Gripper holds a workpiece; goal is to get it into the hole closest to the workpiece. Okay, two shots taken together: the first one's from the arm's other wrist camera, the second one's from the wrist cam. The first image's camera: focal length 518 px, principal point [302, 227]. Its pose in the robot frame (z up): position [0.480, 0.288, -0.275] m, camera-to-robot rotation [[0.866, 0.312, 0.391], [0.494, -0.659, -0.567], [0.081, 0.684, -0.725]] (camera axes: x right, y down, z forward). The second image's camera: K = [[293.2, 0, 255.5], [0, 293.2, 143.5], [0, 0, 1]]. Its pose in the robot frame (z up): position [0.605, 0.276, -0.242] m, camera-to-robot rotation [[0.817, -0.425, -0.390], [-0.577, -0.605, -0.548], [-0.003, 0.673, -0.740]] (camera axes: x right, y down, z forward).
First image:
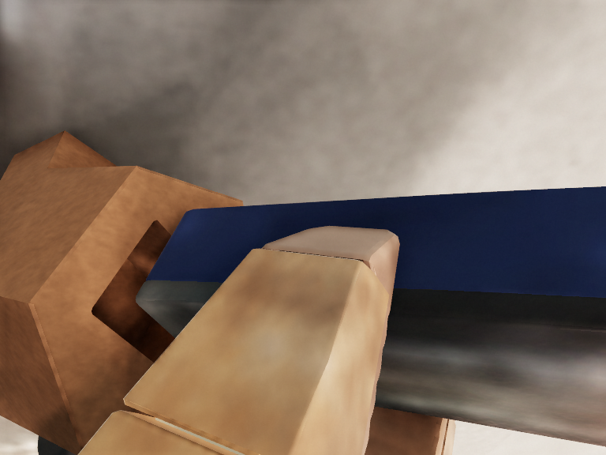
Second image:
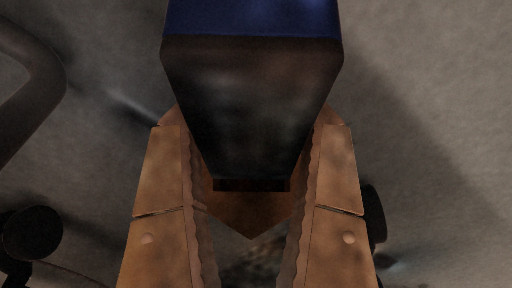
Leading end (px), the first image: [202, 299]
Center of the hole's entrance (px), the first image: [176, 311]
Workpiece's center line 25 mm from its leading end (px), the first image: [268, 304]
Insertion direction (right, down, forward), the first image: [-0.82, -0.05, 0.57]
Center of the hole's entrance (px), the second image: [251, 167]
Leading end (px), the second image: [251, 156]
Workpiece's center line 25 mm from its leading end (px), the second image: [251, 142]
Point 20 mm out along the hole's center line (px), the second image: [251, 160]
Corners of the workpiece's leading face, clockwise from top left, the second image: [216, 134], [286, 135], [288, 180], [213, 179]
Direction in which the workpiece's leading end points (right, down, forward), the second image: [-0.02, 0.38, 0.92]
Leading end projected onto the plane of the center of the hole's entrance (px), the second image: [251, 159]
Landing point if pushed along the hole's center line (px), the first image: [184, 296]
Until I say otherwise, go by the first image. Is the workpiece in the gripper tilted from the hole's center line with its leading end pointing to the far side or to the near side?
Near side
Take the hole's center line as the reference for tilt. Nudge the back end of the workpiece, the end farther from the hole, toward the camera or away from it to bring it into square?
Toward the camera
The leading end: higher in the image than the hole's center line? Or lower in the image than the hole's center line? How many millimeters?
5.0 mm higher
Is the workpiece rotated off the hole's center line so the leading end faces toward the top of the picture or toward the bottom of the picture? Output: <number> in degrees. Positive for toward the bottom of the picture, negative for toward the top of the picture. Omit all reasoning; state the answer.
+5
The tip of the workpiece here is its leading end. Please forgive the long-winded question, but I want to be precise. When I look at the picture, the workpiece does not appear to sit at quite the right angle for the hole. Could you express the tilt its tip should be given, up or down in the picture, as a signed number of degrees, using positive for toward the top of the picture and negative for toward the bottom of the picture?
+5°
